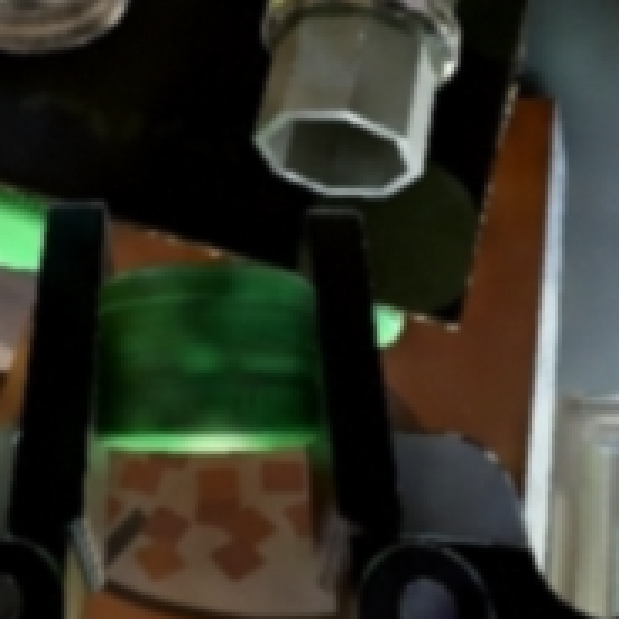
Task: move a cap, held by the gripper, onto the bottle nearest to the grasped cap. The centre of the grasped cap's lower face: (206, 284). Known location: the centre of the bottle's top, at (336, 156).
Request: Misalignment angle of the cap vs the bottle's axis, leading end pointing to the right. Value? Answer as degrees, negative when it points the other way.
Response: -14
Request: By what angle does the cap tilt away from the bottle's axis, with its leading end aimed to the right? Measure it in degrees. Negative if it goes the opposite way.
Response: -14
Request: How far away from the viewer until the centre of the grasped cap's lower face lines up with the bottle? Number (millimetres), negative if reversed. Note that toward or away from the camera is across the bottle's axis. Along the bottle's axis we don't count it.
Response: -2
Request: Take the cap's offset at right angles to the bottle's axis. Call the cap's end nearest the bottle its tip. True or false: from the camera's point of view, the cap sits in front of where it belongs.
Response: False
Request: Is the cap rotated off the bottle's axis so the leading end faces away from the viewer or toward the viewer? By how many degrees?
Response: 10° toward
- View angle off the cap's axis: 78°
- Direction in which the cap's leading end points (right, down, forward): [-0.01, -0.92, 0.39]
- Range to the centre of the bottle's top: 12.8 cm
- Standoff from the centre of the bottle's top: 19 mm
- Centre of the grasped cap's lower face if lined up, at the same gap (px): (307, 302)
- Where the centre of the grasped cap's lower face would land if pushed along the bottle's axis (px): (242, 143)
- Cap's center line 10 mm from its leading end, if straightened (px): (184, 369)
